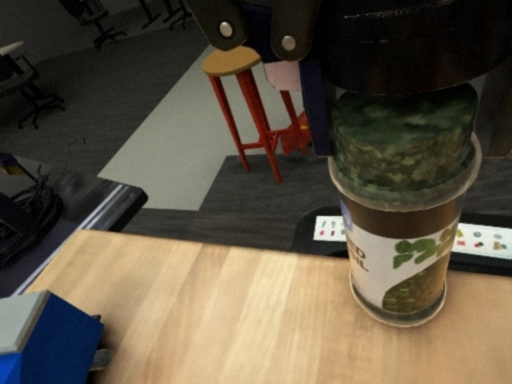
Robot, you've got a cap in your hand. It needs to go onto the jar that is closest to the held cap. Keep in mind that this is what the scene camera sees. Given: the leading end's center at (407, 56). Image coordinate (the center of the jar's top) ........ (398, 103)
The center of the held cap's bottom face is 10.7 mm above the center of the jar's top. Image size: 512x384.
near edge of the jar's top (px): (396, 145)
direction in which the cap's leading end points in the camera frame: [0.25, 0.74, 0.63]
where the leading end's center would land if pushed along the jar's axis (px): (405, 88)

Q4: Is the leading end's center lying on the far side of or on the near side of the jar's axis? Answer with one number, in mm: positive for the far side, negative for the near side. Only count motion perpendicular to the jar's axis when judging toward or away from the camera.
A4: 8

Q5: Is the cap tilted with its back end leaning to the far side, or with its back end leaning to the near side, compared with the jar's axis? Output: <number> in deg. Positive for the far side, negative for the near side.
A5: 5

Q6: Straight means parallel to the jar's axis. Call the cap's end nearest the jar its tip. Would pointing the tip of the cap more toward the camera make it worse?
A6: Yes
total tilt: 5°
